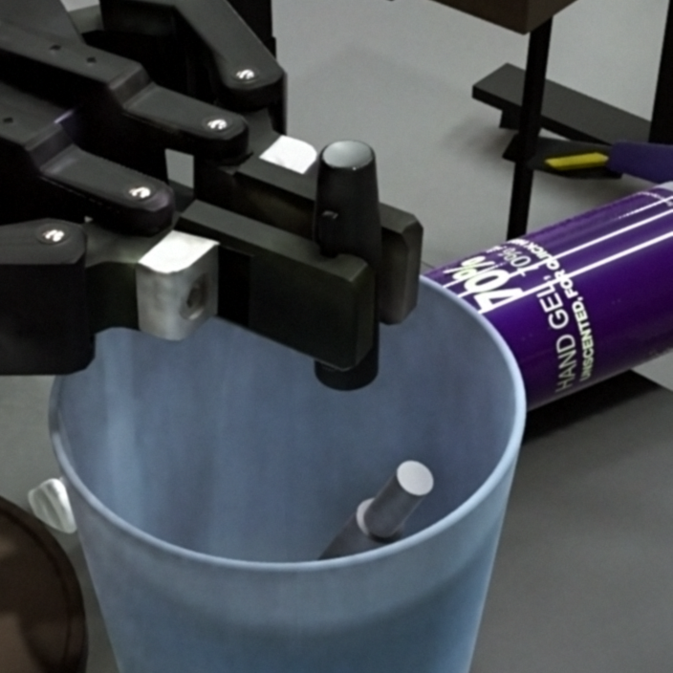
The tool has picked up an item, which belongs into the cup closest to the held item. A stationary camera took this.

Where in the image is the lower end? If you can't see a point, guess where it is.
(346, 370)

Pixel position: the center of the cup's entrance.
(284, 392)

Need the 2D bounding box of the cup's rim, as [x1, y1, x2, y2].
[57, 255, 514, 561]

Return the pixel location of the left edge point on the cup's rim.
(57, 395)

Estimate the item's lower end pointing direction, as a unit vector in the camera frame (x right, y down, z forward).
[0.07, 0.72, 0.69]

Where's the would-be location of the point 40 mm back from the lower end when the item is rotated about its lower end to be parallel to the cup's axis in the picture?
(347, 197)

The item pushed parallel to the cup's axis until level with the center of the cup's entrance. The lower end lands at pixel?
(346, 380)

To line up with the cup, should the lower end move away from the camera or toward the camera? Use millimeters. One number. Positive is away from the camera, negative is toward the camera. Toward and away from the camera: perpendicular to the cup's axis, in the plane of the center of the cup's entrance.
-3
